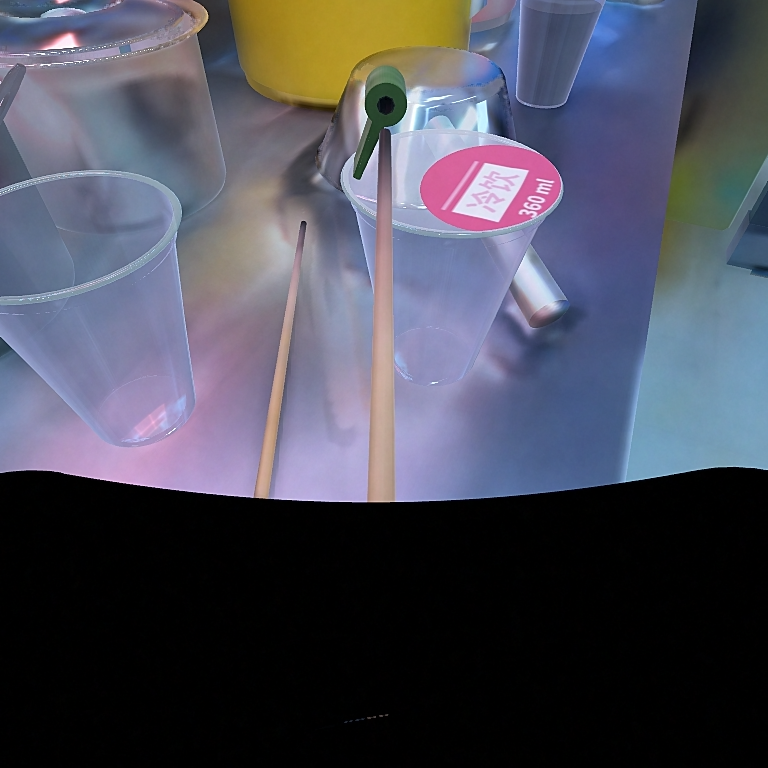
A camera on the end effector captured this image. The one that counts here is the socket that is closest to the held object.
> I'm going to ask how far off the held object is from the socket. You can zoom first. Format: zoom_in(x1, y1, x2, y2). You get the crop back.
zoom_in(330, 80, 430, 180)
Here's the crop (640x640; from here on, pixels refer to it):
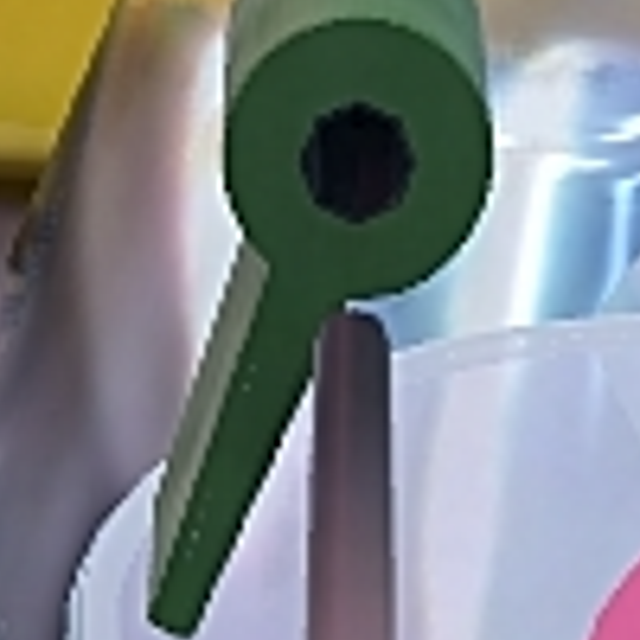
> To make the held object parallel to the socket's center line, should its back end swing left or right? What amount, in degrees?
1 degree right
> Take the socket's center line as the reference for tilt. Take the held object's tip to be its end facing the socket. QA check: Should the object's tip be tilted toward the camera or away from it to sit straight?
The tip should be tilted 5° away from the camera.
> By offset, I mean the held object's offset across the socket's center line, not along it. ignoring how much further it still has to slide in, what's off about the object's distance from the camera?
it's too far
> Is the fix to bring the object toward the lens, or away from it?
Toward the lens, 5 mm.
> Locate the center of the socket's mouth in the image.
(357, 163)
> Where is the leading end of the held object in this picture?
(352, 345)
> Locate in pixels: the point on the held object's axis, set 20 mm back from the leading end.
(351, 523)
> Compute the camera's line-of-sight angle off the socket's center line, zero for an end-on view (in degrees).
20
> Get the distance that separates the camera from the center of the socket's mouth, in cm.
24.5 cm
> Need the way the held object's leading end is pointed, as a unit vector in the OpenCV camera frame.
[0.01, -0.80, 0.60]
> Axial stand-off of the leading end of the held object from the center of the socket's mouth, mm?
14 mm
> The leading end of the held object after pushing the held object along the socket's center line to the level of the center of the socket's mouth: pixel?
(350, 253)
